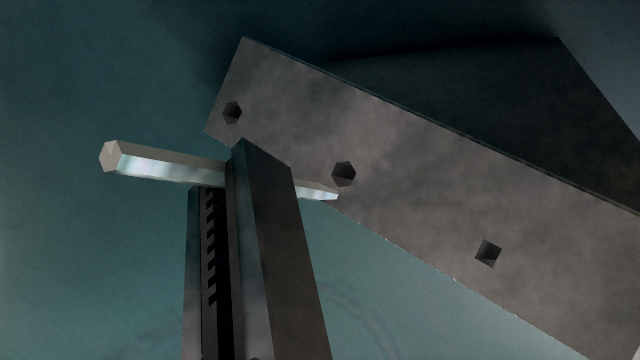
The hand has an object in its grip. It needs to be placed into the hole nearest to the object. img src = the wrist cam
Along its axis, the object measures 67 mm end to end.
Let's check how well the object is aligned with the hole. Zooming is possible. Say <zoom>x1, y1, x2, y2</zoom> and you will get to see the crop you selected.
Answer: <zoom>260, 130, 380, 250</zoom>
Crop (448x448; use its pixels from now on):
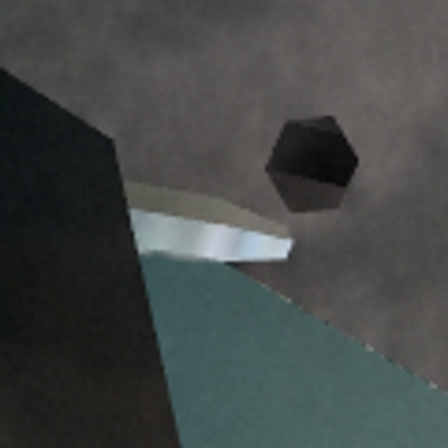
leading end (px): [278, 243]
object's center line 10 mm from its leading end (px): [186, 227]
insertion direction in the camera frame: [0.57, 0.12, 0.81]
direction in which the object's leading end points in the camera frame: [0.57, 0.12, 0.81]
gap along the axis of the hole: 6 mm
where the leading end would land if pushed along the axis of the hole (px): [326, 252]
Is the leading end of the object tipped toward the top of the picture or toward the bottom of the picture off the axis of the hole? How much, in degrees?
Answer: 0 deg
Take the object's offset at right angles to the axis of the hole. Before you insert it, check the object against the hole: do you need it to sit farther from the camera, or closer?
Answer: Farther
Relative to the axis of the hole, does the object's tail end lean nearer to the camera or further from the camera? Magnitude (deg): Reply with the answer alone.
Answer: 0 deg
